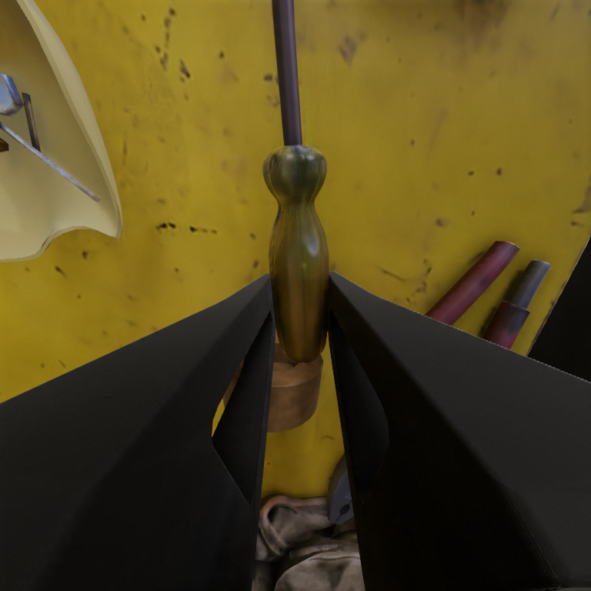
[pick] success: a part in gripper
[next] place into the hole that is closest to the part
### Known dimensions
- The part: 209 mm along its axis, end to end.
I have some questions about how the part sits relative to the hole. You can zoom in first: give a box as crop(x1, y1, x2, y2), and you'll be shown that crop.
crop(210, 190, 430, 410)
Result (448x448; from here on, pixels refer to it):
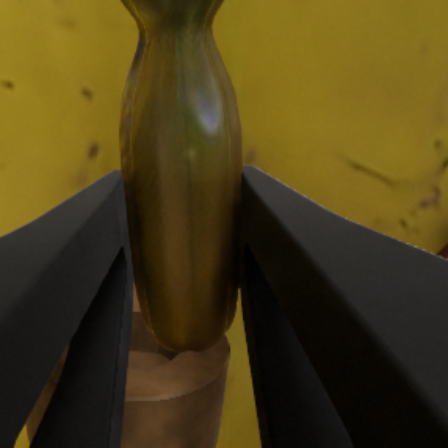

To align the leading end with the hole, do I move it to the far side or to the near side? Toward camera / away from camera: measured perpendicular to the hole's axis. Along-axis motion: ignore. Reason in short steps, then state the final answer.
Leading end at (190,334), hole at (131,334)
Gap along the axis ≈ 2.3 mm
Pushed straight in, it lands at (189,345)
Its miss has a component of 4.9 px to the near side
Scale that way ≈ 2.59 px/mm
Offset = 4.9 / 2.59 = 1.9 mm
So: Far side

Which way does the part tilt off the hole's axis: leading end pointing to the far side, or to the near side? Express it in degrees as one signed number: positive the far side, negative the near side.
10

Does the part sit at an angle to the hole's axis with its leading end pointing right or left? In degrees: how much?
Right, 9°

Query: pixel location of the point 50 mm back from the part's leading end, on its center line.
(172,78)

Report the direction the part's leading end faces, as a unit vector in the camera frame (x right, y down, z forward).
[0.07, 0.90, 0.44]
